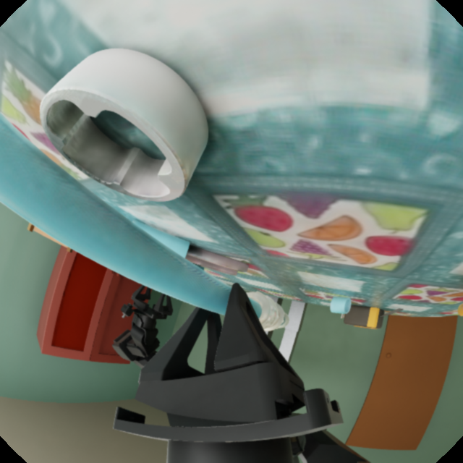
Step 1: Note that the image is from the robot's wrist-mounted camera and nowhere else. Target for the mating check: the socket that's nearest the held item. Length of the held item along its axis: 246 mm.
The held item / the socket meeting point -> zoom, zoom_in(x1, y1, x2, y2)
zoom_in(190, 260, 290, 360)
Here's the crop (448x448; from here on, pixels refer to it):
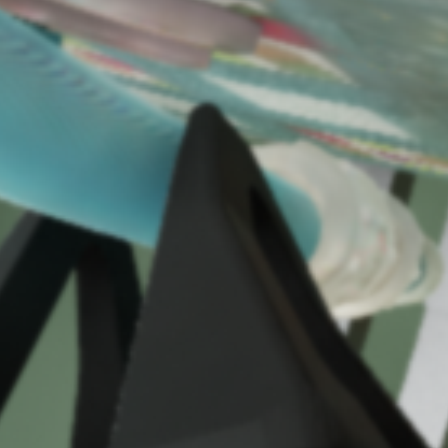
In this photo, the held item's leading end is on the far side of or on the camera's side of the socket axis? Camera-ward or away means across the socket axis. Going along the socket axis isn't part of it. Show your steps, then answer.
Leading end at (275, 231), socket at (273, 219)
Gap along the axis ≈ 8.3 mm
Pushed straight in, it lands at (285, 236)
Its miss has a component of 18.6 px towards the camera
Scale that way ≈ 4.44 px/mm
Offset = 18.6 / 4.44 = 4.2 mm
Answer: Camera's side
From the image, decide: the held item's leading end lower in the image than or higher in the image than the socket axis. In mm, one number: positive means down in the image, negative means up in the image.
2.3
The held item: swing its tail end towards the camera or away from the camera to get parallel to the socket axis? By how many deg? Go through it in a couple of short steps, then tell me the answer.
If it were straight, the held item would be seen about 17° from end-on
It's seen about 24° from end-on
Its tail end leans 24 - 17 = 7° away from the camera, so its leading end points towards the camera
Answer: Towards, 7°
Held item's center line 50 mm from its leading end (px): (159, 181)
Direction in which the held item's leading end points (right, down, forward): [0.45, 0.48, 0.75]
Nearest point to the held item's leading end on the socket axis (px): (262, 214)
